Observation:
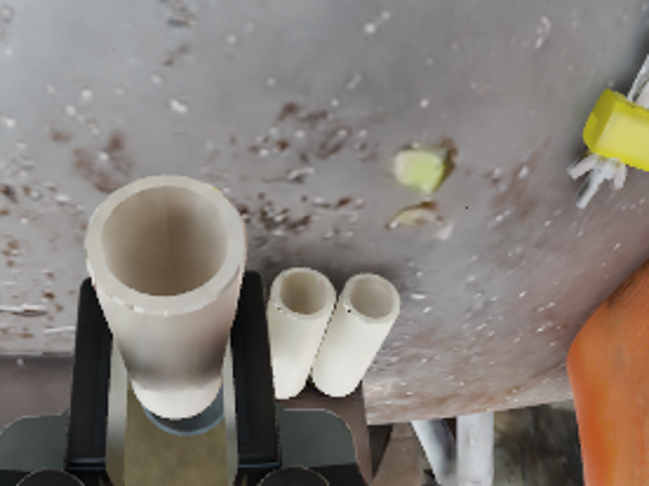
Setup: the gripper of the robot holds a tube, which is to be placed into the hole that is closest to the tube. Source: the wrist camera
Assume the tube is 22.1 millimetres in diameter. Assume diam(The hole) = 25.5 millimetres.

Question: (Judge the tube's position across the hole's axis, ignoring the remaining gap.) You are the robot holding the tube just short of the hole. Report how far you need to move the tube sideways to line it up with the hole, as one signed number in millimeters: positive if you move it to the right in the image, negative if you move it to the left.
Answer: +2.3 mm

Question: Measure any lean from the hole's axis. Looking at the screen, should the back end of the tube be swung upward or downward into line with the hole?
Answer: downward

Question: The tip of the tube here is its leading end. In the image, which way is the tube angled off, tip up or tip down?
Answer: Tip down

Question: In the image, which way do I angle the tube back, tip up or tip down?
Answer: Tip up
